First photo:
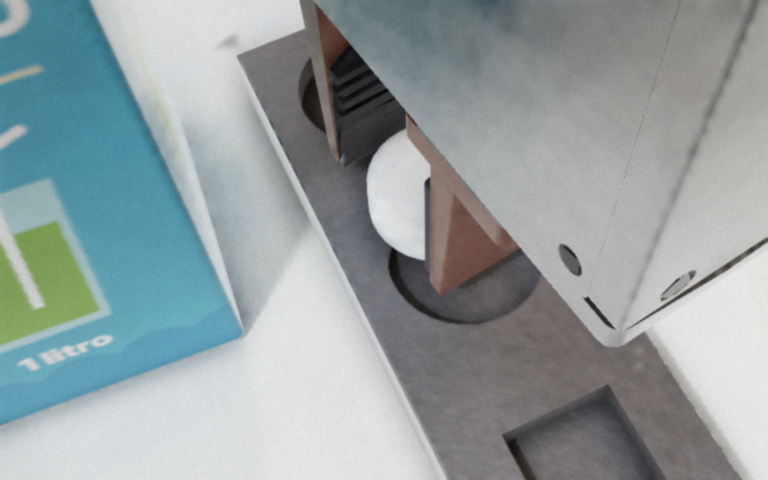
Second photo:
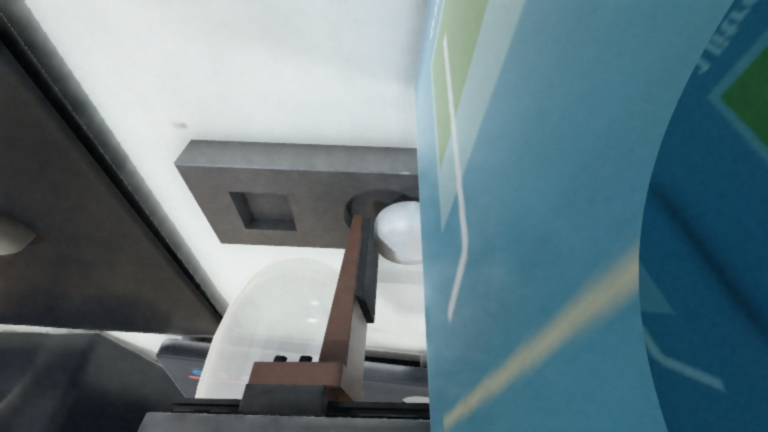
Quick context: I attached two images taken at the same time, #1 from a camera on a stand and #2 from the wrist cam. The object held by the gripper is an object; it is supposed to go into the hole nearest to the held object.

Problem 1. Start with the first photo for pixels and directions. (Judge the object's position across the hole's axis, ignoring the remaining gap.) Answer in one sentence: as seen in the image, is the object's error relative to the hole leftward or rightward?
Its error is leftward.

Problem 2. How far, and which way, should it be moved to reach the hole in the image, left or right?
6.6 mm right

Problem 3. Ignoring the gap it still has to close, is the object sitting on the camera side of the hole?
No

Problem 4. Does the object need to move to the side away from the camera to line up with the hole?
No

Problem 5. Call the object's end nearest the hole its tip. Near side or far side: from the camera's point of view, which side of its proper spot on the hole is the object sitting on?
Far side
